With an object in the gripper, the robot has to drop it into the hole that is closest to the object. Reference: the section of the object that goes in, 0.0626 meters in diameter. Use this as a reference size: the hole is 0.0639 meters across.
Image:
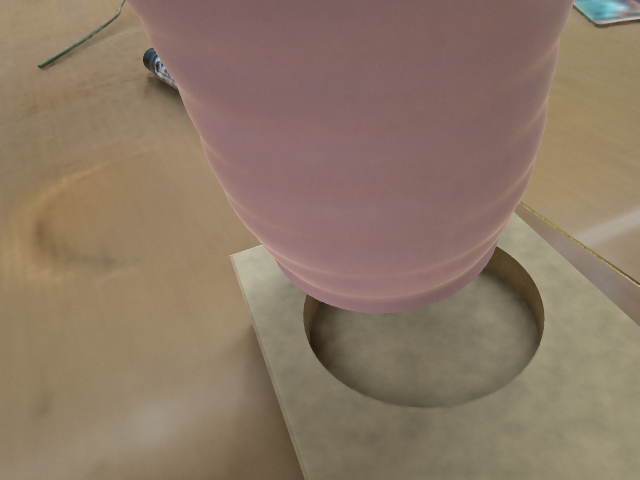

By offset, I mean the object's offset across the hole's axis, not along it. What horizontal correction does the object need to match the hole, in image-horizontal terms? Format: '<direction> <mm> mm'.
right 8.7 mm
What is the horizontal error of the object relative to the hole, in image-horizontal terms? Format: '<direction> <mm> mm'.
left 8.7 mm
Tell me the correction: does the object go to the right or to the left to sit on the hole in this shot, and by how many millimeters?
To the right, 8.7 millimeters
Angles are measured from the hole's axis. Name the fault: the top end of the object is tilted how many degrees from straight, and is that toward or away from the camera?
8 degrees toward the camera
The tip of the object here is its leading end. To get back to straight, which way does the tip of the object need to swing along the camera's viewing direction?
Toward the camera
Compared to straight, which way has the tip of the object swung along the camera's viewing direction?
Away from the camera
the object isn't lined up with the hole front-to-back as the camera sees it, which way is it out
back, away from the camera
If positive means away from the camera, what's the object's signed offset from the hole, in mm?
+10.5 mm
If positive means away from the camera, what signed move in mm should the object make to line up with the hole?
-10.5 mm
